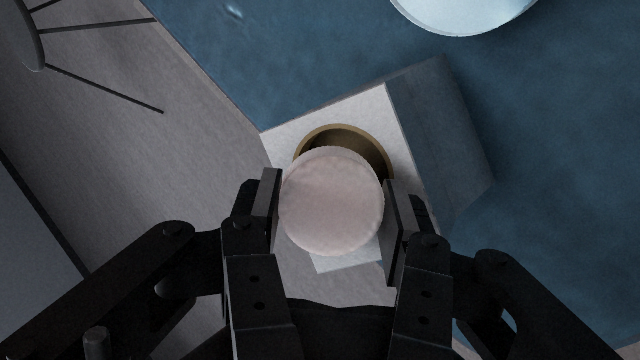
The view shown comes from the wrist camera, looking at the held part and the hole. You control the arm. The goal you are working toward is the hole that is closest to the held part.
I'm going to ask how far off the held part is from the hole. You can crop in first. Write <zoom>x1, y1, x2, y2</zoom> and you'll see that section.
<zoom>250, 110, 470, 330</zoom>
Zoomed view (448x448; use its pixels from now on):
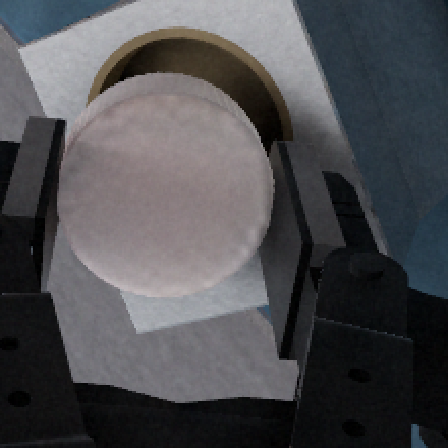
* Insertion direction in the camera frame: [0.38, -0.29, 0.88]
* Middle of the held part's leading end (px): (162, 170)
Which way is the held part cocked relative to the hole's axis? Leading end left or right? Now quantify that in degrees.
23° left
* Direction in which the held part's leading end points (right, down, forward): [-0.01, -0.27, 0.96]
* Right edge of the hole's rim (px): (283, 149)
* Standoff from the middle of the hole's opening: 9.2 mm
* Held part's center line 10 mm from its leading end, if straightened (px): (143, 188)
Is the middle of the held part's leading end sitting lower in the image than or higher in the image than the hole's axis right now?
Lower
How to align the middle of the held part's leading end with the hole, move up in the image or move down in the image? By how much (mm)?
4.2 mm up
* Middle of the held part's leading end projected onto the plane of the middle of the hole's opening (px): (179, 156)
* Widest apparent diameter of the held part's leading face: 201 px
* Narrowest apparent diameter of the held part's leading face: 191 px
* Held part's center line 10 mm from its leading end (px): (164, 187)
